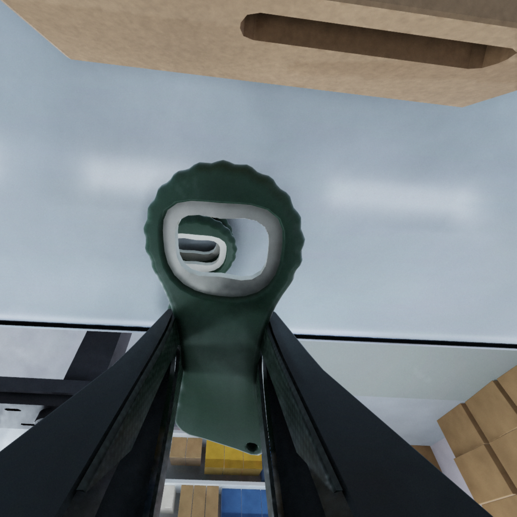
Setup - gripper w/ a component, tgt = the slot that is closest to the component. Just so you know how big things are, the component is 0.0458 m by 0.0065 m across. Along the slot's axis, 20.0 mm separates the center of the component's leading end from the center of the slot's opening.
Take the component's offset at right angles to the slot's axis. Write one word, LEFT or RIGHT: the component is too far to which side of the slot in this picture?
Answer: LEFT
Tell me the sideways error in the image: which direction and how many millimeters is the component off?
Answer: Left, 29 mm
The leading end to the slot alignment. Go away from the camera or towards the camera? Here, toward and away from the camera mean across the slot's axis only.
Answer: Towards
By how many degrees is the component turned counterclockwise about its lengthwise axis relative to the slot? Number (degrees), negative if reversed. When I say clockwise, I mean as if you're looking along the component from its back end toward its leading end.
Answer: 11
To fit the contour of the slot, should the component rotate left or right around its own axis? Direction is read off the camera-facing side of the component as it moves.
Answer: Right
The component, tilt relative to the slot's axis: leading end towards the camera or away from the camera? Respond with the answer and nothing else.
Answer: Towards
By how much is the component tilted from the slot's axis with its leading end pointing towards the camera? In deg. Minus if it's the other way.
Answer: 11
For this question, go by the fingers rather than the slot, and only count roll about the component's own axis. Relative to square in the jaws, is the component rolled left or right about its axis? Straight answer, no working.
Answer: Left
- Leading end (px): [221, 159]
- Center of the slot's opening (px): [376, 44]
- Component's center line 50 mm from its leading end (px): [223, 320]
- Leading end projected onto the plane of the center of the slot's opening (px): [228, 75]
